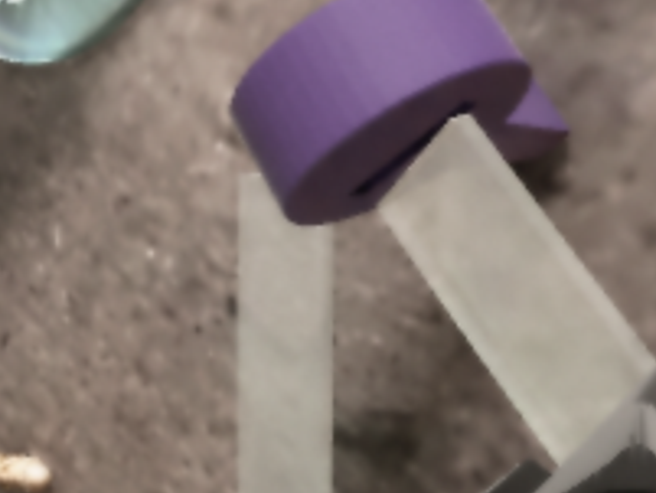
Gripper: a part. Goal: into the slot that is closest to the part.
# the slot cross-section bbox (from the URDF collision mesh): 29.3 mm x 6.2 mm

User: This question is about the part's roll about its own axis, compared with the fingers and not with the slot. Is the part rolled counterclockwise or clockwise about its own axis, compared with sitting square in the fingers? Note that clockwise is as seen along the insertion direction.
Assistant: Counterclockwise
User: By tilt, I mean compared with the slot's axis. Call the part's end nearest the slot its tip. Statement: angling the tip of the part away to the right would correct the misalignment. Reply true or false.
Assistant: true
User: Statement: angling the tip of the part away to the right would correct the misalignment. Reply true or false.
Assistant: true
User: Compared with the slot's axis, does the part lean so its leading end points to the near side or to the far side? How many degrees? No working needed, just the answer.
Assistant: Far side, 1 degree
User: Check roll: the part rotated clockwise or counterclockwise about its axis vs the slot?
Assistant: Counterclockwise
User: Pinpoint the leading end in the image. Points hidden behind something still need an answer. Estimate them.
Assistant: (420, 161)
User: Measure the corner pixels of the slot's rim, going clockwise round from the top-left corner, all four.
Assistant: (347, 195), (463, 101), (479, 102), (365, 194)
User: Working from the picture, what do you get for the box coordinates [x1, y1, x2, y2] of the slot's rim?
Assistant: [347, 101, 479, 195]
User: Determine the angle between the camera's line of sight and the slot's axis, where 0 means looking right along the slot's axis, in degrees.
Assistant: 74 degrees
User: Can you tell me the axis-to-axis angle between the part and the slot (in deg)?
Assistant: 3 degrees
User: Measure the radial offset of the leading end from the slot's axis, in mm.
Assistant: 0.2 mm
